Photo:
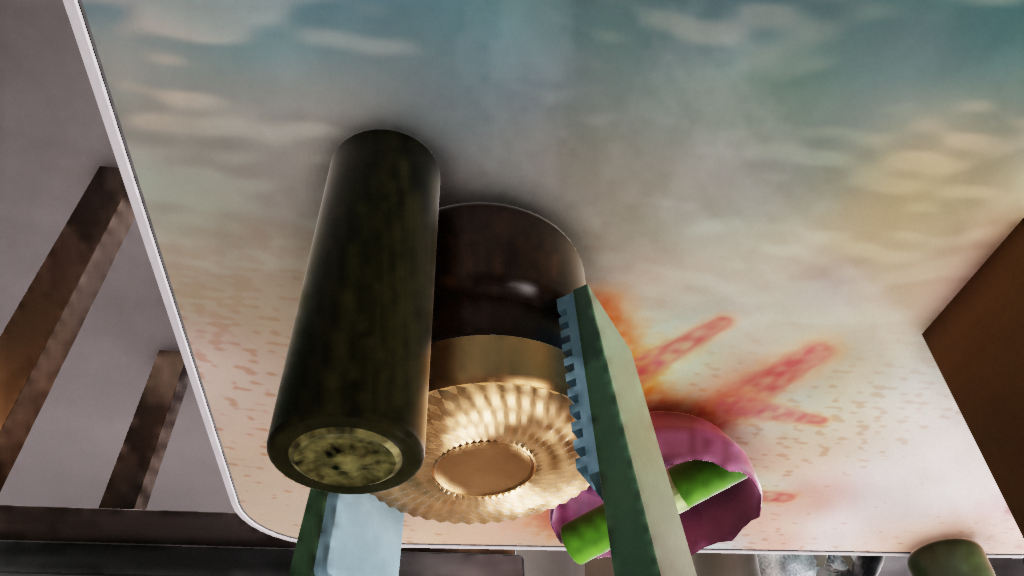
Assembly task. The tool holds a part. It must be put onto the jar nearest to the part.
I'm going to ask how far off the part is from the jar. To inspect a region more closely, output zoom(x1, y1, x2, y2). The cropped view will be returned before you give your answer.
zoom(230, 166, 640, 576)
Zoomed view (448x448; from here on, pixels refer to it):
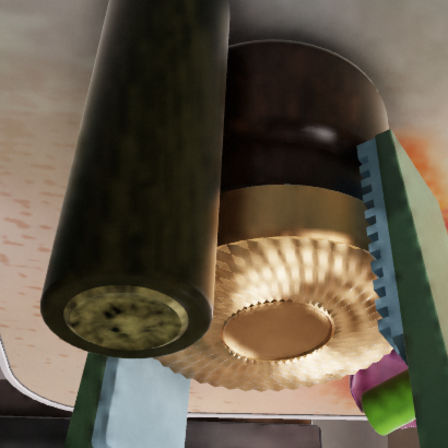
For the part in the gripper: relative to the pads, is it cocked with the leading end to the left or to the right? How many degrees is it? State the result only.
0°
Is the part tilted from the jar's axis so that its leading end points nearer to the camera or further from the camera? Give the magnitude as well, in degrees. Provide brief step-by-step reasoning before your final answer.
Leading end at (274, 272)
10 mm back along its center line: (276, 315)
If it were straight, that would be at (274, 315)
The difference has a component of 0.6 px nearer to the camera
At about 2.73 px/mm, that's 0.6 / 2.73 = 0.2 mm
Its tail end leans asin(0.2 / 10) = 1° that way, so its leading end points further from the camera
Answer: 1° further
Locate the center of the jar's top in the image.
(273, 254)
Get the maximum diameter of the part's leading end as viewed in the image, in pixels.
270
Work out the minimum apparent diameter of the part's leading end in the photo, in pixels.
160
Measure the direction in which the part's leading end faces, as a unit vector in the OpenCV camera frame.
[-0.08, -0.70, 0.71]
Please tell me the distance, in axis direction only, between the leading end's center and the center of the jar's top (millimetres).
4.7
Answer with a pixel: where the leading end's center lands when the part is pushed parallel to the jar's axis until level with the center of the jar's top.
(274, 253)
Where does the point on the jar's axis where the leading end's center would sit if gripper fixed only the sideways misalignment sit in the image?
(273, 273)
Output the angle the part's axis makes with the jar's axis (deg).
3
